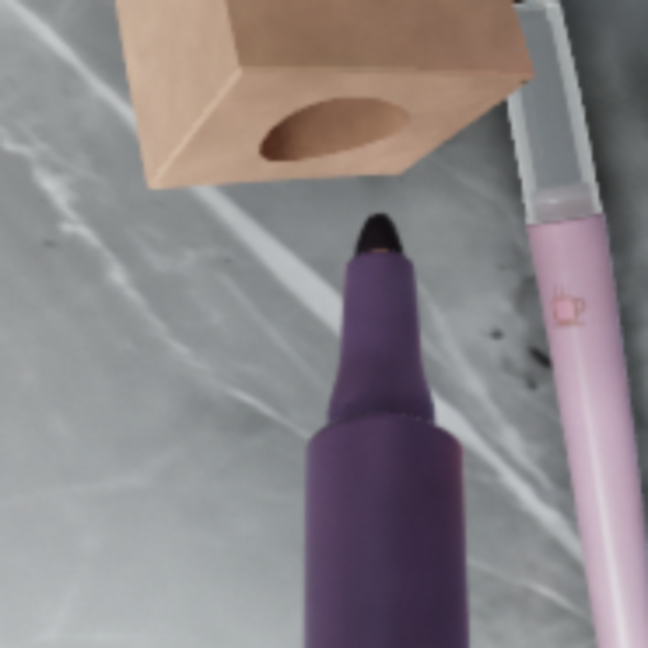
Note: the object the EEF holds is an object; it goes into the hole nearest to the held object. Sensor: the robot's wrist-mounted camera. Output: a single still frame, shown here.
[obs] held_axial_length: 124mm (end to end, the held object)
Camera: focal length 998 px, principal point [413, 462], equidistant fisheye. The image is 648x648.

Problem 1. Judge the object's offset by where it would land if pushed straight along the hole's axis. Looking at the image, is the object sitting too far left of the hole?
No

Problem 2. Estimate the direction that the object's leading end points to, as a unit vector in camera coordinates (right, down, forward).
[-0.02, -0.95, 0.32]

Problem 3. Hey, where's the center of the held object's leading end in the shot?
[380, 211]

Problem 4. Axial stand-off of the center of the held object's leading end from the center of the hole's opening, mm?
11.3 mm

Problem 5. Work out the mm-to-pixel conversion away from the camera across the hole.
3.0

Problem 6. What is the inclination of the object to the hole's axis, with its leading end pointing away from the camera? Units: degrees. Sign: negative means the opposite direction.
18

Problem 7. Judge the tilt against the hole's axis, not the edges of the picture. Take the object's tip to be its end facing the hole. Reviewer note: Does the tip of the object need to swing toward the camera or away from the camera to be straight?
The tip needs to swing 18° toward the camera.

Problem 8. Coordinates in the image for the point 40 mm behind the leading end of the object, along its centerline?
[384, 582]

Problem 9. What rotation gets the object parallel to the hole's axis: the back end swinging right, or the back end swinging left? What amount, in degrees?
right, 11°

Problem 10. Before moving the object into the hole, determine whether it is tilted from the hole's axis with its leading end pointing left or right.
right

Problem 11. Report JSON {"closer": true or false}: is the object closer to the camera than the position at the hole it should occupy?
{"closer": true}

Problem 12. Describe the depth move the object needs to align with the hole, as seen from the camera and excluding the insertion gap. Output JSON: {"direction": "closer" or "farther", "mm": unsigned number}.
{"direction": "farther", "mm": 2.8}

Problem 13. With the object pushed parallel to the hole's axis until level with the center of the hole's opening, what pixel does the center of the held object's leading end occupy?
[357, 115]

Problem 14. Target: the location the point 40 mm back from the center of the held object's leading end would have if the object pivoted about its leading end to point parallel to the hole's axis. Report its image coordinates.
[467, 577]

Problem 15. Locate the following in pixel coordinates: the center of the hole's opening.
[333, 130]
